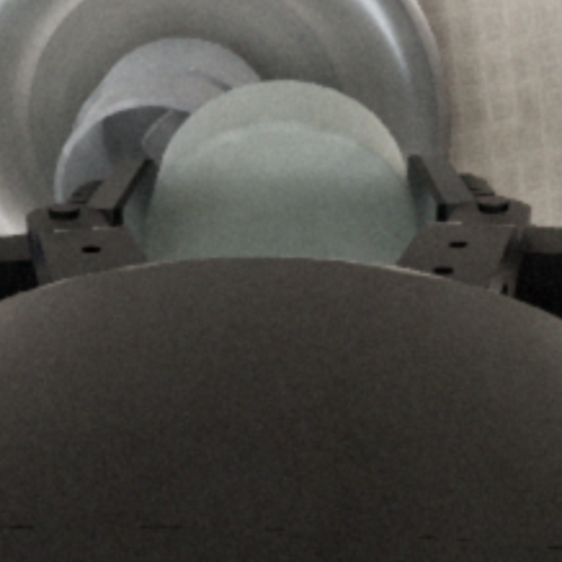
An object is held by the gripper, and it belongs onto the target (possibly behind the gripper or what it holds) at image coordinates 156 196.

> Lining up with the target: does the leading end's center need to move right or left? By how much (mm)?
left, 26 mm
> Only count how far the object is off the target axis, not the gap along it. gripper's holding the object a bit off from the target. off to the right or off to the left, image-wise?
to the right
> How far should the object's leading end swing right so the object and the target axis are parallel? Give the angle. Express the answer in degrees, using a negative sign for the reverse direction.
2
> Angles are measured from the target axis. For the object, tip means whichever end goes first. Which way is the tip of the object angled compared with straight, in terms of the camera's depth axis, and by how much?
Toward the camera, 6°
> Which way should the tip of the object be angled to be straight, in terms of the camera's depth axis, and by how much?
Away from the camera, 6°
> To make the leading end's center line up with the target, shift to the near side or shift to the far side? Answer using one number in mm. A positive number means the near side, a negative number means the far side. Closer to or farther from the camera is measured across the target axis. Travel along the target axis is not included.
-8
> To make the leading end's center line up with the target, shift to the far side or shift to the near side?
far side
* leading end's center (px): (282, 193)
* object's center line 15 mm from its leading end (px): (281, 229)
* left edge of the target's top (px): (54, 171)
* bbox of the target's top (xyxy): [54, 99, 260, 285]
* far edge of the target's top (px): (138, 285)
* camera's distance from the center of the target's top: 20.4 cm
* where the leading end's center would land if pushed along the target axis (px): (282, 187)
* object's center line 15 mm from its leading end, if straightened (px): (281, 222)
